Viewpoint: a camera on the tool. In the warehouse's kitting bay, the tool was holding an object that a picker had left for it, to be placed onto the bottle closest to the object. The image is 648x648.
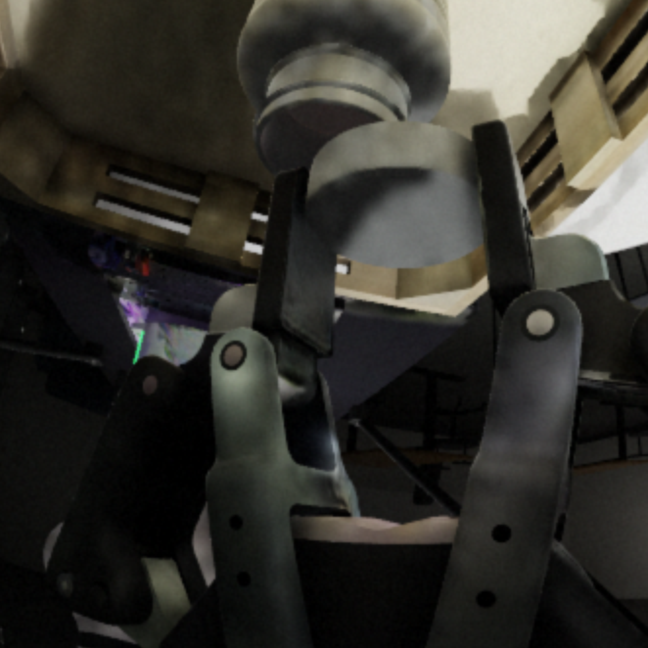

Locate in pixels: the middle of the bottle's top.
(328, 154)
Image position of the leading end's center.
(401, 183)
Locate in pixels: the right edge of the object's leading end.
(490, 190)
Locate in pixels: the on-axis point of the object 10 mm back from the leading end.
(400, 221)
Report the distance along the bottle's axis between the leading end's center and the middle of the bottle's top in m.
0.0061 m
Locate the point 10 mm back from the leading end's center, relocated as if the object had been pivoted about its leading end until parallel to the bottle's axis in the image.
(399, 221)
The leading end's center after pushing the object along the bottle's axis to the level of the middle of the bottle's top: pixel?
(402, 161)
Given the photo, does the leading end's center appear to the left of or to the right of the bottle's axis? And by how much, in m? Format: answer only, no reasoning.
right, 0.0170 m
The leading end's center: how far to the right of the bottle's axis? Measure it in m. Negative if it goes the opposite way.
0.0170
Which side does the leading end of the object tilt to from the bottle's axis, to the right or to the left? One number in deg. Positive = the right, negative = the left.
-1
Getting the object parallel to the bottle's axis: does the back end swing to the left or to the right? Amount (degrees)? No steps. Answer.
left, 1°
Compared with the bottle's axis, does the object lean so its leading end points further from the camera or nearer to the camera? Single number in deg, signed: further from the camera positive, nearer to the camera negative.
-1
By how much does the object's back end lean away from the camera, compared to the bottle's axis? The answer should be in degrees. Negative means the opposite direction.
1
